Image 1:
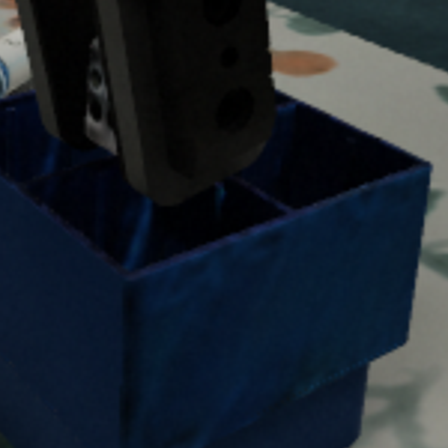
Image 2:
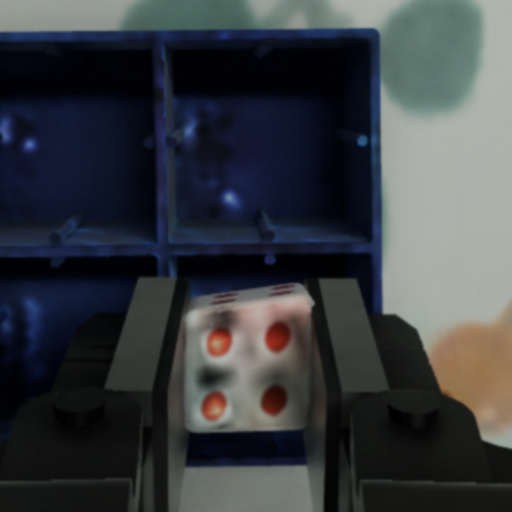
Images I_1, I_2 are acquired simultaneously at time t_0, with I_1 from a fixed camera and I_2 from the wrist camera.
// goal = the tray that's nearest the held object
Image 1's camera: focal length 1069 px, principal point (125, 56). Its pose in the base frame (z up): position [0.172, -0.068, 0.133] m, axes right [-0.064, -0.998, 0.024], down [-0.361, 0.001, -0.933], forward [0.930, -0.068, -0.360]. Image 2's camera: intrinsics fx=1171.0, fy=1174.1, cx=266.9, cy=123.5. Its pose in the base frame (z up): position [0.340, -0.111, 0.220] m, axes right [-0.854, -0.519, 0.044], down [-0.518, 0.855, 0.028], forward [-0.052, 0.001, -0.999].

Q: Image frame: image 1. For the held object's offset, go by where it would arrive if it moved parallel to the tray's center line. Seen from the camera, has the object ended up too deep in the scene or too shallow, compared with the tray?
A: Too deep
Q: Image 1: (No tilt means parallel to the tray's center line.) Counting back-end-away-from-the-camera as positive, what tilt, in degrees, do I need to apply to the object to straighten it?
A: -3 degrees
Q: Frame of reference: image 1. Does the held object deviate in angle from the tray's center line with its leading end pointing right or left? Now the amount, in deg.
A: 2° left
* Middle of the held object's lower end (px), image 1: (155, 147)
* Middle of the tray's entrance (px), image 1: (152, 199)
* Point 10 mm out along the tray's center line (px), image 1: (154, 139)
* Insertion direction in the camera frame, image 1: [-0.02, 0.93, 0.36]
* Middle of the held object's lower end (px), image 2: (248, 345)
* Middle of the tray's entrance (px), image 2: (271, 355)
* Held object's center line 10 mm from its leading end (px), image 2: (248, 356)
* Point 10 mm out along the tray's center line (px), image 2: (275, 372)
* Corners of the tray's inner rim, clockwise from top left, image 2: (167, 255), (372, 252), (374, 454), (170, 459)
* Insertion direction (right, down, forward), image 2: [-0.04, -0.03, 1.00]
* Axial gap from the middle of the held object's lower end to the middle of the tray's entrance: 6 mm
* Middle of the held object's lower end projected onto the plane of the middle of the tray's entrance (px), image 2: (246, 335)
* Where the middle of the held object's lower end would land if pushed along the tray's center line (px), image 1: (154, 184)
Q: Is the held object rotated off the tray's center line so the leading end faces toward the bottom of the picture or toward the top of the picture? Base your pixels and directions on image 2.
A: Down
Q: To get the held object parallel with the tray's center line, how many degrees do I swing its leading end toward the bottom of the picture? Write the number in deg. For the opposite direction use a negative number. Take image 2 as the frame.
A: -4
